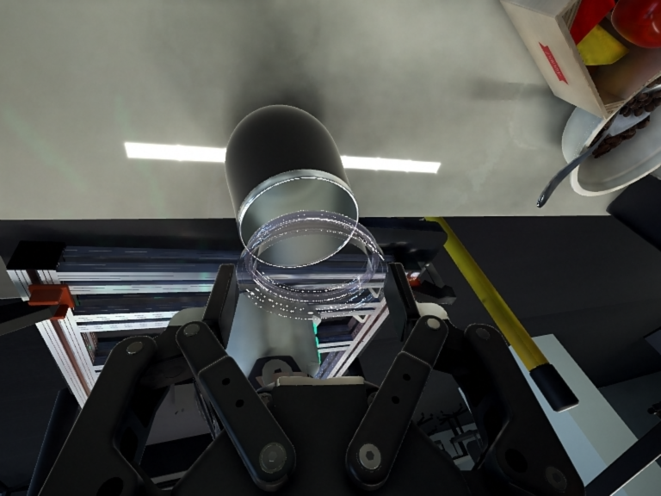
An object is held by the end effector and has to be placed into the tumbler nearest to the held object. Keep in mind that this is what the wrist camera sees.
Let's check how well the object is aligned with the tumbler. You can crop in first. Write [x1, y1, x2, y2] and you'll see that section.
[180, 40, 460, 320]
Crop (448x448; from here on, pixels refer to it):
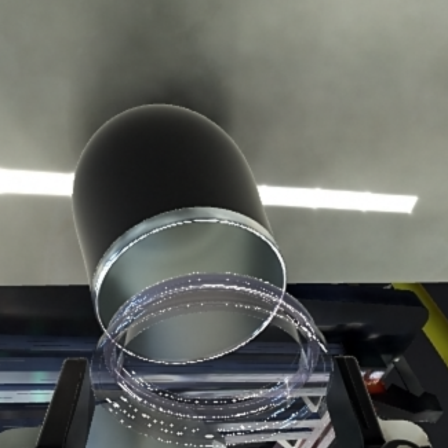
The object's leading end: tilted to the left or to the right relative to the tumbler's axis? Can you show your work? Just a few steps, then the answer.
Leading end at (212, 346)
10 mm back along its center line: (213, 369)
If it were straight, that would be at (219, 368)
The difference has a component of 6.2 px to the left
At about 3.0 px/mm, that's 6.2 / 3.0 = 2.1 mm
Its tail end leans asin(2.1 / 10) = 12° that way, so its leading end points to the right
So: Right
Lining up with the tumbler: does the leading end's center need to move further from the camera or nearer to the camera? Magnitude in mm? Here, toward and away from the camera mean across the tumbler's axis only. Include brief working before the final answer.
Leading end at (212, 346), tumbler at (194, 300)
Gap along the axis ≈ 33.6 mm
Pushed straight in, it lands at (194, 284)
Its miss has a component of 16.1 px nearer to the camera
Scale that way ≈ 1.84 px/mm
Offset = 16.1 / 1.84 = 8.8 mm
So: Further, 8.8 mm
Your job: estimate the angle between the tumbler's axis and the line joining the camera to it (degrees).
44°
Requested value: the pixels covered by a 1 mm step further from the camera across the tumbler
1.8
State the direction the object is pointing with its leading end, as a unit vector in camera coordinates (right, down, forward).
[-0.05, -0.74, 0.67]
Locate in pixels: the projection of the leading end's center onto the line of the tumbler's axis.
(212, 363)
